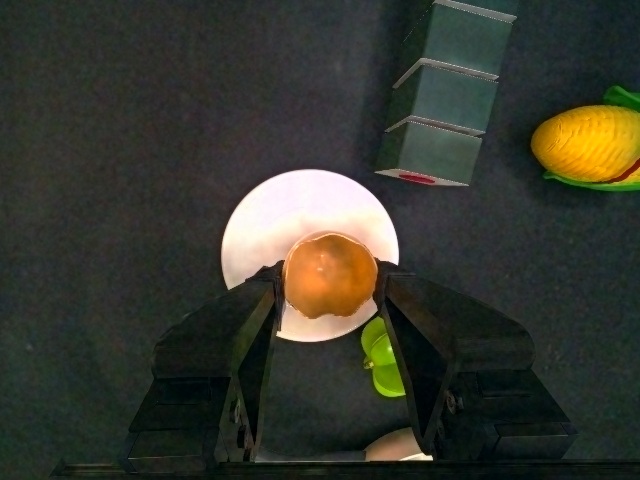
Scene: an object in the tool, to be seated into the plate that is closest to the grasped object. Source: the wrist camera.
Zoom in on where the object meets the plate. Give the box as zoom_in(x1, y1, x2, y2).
zoom_in(200, 130, 530, 460)
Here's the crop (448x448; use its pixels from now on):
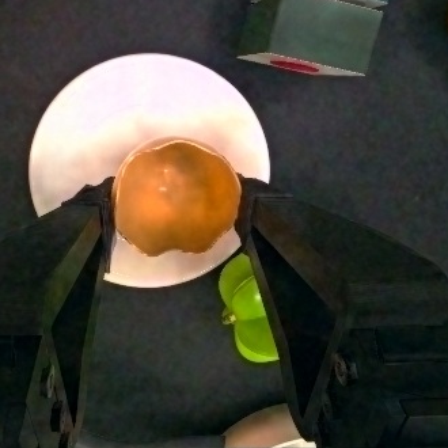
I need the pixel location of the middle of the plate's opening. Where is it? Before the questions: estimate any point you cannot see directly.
[150, 177]
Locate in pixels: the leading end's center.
[163, 167]
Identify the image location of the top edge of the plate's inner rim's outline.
[149, 66]
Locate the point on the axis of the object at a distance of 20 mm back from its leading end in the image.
[172, 191]
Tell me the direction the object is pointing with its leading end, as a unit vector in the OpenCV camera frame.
[-0.16, -0.37, 0.92]
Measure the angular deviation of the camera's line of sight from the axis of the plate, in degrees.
15
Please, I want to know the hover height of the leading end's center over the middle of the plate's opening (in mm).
5.8
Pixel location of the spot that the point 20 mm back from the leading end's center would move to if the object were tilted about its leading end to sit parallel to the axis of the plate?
[168, 181]
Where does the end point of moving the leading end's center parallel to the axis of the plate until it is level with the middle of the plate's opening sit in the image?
[162, 164]
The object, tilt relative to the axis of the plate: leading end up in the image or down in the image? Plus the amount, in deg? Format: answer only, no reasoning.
11° up
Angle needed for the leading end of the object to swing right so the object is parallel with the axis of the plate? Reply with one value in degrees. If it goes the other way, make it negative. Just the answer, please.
4
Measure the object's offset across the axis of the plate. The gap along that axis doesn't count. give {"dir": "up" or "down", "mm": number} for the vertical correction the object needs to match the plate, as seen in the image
{"dir": "down", "mm": 5.4}
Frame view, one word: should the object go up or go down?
down
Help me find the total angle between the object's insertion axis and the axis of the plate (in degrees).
12
